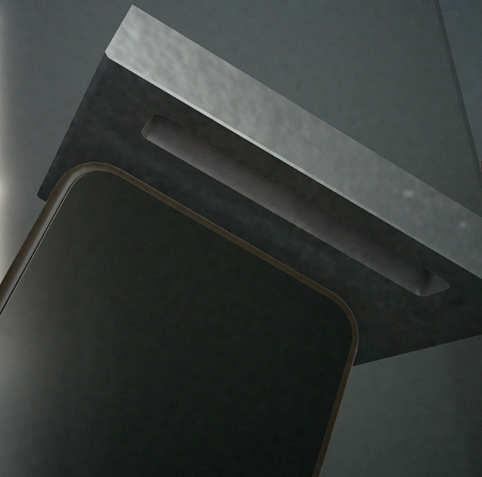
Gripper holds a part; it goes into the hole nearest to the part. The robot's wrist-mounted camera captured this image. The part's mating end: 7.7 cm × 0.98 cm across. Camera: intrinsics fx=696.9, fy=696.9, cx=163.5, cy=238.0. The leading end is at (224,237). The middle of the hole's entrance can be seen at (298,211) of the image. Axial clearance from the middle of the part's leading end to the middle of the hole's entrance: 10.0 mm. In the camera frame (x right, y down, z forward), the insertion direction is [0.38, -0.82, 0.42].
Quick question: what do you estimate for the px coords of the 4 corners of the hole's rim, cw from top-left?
(155,110), (455,286), (422,298), (138,134)

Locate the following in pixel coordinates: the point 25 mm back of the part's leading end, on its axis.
(183,333)

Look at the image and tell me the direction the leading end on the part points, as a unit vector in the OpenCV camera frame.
[0.38, -0.82, 0.42]

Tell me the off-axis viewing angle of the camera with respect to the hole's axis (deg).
58.8

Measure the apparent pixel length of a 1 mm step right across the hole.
4.5

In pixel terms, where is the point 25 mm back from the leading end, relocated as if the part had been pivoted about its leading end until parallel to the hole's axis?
(184,333)

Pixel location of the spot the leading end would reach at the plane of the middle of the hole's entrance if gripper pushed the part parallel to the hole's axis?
(238,201)

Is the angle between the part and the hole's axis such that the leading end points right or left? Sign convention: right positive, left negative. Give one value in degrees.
0.3

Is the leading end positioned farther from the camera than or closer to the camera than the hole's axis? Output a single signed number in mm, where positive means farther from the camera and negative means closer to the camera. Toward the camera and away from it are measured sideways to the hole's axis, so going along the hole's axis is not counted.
5

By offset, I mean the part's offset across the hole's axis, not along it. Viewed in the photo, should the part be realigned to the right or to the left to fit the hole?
Right

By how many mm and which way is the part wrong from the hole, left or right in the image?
13 mm left

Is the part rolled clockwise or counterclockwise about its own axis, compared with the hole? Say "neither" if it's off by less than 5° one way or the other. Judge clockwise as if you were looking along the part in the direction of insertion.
neither
